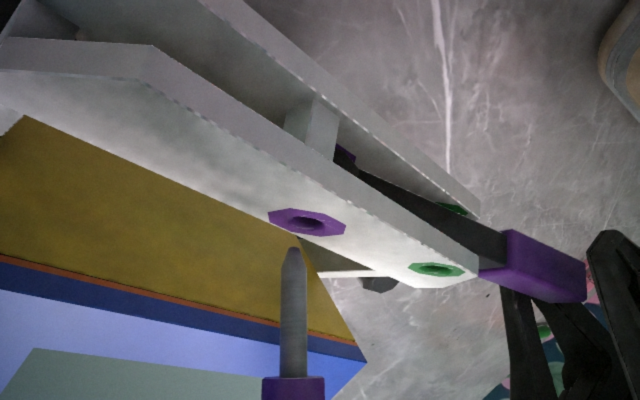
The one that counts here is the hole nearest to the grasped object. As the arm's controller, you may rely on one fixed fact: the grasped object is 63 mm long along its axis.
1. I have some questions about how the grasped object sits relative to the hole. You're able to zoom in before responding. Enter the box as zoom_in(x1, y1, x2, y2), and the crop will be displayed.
zoom_in(200, 200, 390, 390)
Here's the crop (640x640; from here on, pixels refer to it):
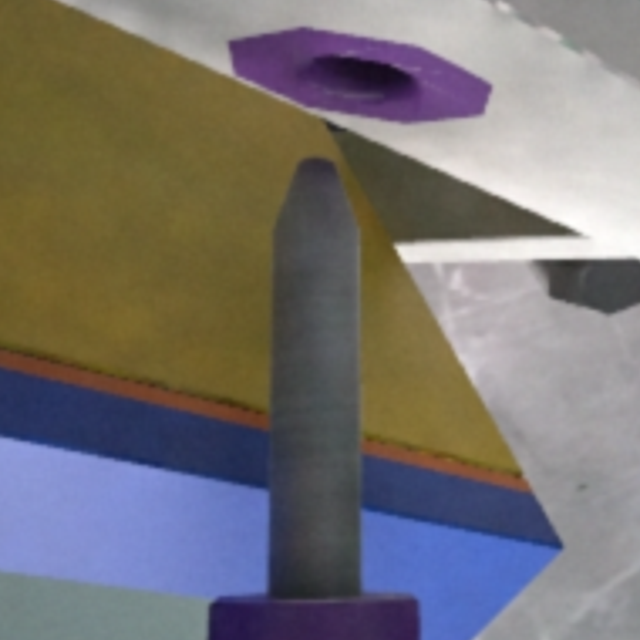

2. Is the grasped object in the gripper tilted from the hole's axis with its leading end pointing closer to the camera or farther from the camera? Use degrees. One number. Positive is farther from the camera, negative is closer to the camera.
-1

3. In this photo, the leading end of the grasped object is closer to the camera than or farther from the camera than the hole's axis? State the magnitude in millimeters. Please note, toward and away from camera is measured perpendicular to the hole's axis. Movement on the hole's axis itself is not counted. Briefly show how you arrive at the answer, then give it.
Leading end at x=316, y=159, hole at x=359, y=79
Gap along the axis ≈ 3.7 mm
Pushed straight in, it lands at x=325, y=108
Its miss has a component of 34.9 px farther from the camera
Scale that way ≈ 4.27 px/mm
Offset = 34.9 / 4.27 = 8.2 mm
Final answer: 8.2 mm farther

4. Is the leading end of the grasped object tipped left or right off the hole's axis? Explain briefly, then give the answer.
Leading end at x=316, y=159
20 mm back along its center line: x=315, y=461
If it were straight, that would be at x=261, y=456
The difference has a component of 54.0 px right
At about 15.42 px/mm, that's 54.0 / 15.42 = 3.5 mm
Its tail end leans asin(3.5 / 20) = 10° that way, so its leading end points left
Final answer: left
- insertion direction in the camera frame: [0.16, -0.92, 0.35]
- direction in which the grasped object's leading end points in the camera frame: [-0.02, -0.95, 0.32]
